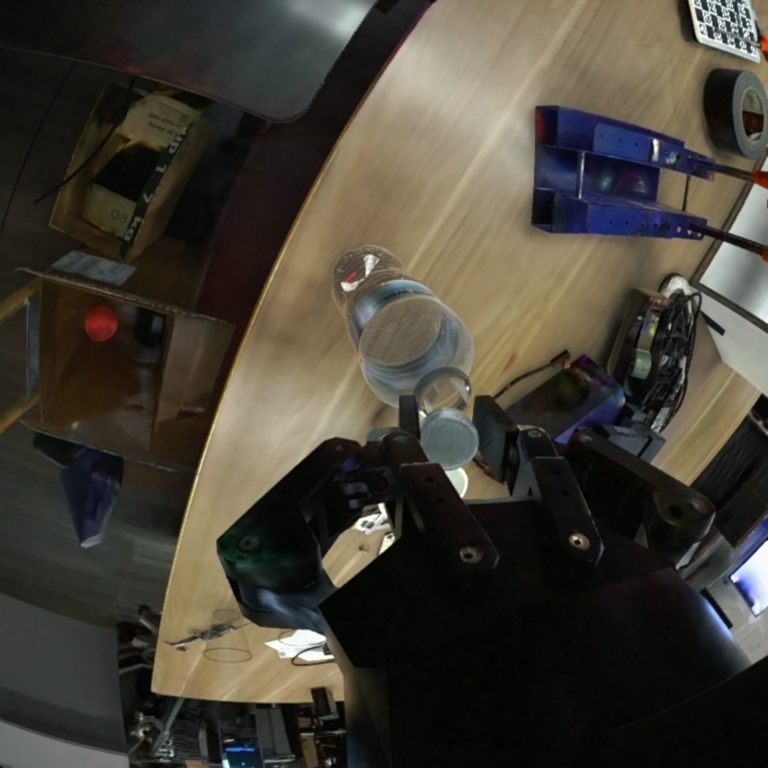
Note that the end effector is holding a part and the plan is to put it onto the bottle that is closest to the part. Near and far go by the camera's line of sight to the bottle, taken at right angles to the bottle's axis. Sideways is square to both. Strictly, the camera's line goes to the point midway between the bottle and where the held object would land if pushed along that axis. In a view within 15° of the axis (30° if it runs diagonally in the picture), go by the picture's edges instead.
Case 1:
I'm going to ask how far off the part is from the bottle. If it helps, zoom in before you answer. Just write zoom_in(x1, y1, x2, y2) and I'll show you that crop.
zoom_in(360, 340, 500, 480)
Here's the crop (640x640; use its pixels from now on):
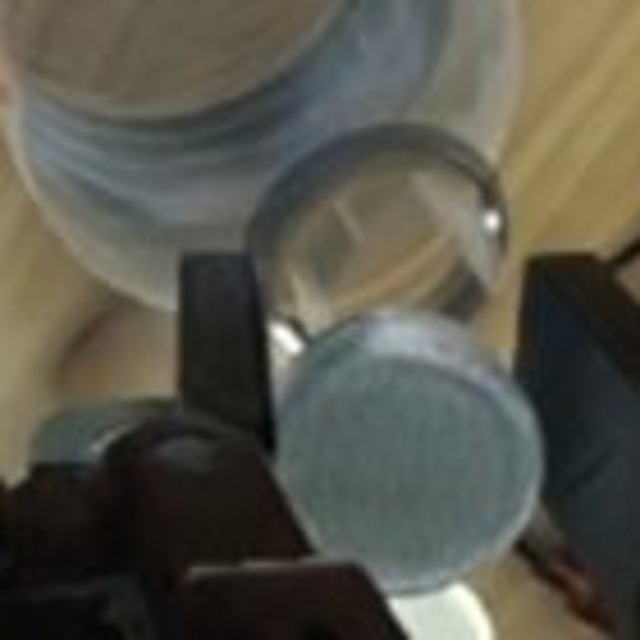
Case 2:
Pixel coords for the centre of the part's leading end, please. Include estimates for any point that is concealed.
(390, 433)
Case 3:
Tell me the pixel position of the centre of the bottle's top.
(412, 302)
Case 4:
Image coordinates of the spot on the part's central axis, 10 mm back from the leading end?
(410, 483)
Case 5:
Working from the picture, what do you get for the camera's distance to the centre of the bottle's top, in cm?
17.9 cm
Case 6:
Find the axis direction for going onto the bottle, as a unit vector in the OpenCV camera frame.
[-0.23, -0.55, 0.80]
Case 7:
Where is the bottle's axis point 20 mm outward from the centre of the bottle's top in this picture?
(490, 431)
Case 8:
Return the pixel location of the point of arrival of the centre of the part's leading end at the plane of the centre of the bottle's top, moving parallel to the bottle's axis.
(349, 356)
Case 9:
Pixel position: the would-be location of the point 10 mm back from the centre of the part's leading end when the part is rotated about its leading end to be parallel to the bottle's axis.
(427, 503)
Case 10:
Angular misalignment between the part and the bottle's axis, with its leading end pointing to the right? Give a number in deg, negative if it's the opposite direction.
+2
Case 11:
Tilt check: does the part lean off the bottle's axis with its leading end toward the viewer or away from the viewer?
away
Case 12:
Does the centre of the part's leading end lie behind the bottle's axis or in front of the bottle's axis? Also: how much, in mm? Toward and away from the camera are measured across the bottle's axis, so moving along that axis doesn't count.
2.1 mm behind
